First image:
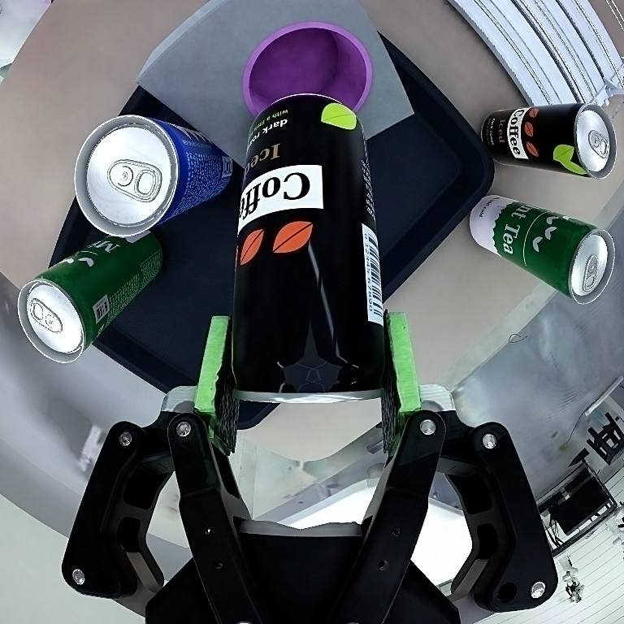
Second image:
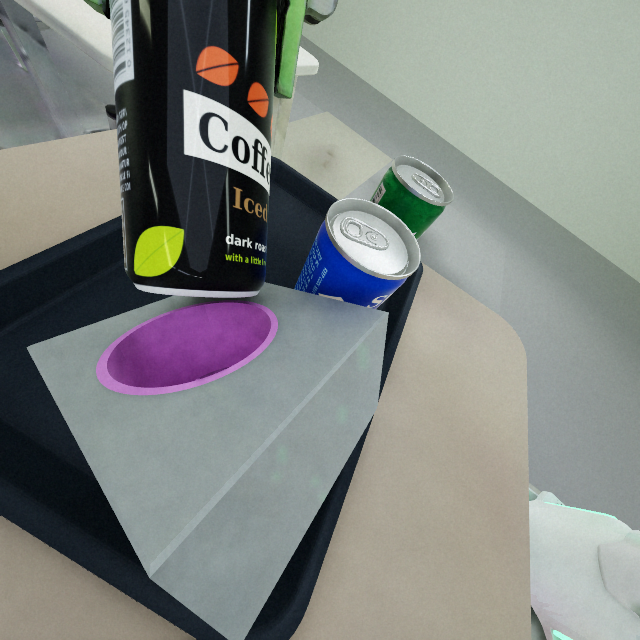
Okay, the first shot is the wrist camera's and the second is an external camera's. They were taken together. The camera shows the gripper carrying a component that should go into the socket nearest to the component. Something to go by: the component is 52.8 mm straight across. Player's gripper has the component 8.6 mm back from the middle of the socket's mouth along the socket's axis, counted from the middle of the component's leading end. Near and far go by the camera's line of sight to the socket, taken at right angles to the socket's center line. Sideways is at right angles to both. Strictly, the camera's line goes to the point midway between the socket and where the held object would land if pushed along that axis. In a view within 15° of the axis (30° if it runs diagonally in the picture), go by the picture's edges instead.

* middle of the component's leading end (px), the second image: [203, 291]
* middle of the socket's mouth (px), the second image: [198, 333]
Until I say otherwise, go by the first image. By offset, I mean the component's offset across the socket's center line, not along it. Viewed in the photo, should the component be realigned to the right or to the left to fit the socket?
Right
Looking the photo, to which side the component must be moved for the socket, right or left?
Right
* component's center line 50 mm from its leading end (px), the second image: [203, 168]
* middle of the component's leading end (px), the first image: [306, 129]
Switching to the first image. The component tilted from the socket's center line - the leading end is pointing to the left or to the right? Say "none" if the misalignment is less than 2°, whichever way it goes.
right
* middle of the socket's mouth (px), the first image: [310, 83]
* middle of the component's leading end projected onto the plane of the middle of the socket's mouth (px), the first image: [302, 121]
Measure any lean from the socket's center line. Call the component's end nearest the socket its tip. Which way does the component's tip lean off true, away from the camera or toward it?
Toward
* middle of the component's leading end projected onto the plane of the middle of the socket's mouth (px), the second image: [208, 309]
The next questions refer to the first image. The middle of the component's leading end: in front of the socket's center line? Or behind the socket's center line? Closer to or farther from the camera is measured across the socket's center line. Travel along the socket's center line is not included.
behind
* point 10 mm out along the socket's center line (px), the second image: [189, 310]
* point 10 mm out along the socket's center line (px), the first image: [316, 90]
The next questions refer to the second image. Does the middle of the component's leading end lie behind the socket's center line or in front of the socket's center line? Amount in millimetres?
behind, 20.4 mm
